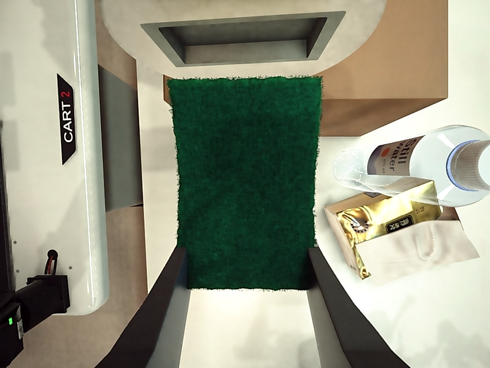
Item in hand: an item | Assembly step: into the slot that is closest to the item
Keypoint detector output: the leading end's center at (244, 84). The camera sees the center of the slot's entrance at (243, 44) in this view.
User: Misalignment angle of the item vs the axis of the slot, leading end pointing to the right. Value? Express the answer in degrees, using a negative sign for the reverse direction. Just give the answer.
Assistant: +0.9
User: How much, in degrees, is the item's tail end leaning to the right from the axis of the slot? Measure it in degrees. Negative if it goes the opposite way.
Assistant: -0.9
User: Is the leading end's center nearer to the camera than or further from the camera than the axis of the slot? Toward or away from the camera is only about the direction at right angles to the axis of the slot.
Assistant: nearer
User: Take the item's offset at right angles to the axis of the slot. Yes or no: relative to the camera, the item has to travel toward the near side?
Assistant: No
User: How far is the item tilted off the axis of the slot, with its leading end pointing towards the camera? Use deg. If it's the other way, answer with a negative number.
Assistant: +5.5
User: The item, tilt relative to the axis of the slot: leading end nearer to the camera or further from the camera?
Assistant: nearer
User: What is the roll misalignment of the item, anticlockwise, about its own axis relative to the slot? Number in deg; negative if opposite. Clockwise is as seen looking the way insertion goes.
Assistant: -1.3
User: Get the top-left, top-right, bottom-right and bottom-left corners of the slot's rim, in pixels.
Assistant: (157, 27), (327, 16), (309, 57), (183, 64)
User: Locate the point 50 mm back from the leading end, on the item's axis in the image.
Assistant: (245, 184)
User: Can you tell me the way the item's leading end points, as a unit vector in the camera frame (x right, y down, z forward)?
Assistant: [-0.01, -0.99, -0.14]
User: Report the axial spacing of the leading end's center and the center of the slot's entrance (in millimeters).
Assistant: 21.9 mm
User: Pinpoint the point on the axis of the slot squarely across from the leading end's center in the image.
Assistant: (244, 88)
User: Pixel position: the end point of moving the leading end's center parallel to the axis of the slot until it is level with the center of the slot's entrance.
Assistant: (243, 38)
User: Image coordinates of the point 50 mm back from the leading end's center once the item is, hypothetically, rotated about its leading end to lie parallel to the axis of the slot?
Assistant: (247, 185)
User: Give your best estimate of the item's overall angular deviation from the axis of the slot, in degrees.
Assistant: 5.6°
